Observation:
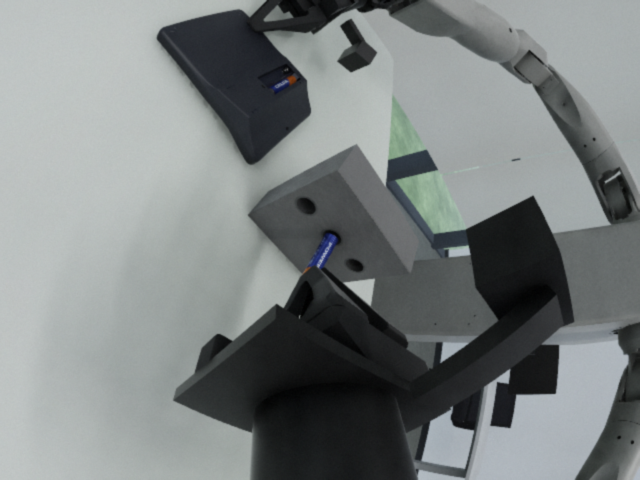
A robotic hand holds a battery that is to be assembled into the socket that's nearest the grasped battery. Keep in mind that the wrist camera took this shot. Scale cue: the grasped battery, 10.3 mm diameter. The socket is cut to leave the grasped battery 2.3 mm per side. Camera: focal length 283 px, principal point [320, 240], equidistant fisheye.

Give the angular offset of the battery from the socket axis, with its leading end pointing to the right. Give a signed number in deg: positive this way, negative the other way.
0
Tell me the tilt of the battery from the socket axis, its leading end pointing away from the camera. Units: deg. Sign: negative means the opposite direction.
-19
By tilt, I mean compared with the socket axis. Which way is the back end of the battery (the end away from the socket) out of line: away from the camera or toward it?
Away from the camera
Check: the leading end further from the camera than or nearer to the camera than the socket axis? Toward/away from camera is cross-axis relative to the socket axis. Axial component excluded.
Nearer
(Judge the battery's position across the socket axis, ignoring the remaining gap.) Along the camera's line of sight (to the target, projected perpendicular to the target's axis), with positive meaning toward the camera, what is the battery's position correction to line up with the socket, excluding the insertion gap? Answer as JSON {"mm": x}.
{"mm": -5.5}
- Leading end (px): [332, 236]
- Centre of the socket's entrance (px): [331, 237]
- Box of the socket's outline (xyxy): [322, 230, 341, 244]
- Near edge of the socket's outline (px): [334, 232]
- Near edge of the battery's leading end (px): [333, 234]
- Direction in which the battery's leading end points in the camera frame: [0.47, -0.83, 0.31]
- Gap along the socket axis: 3.1 mm
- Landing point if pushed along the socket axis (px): [333, 233]
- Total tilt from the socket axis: 19°
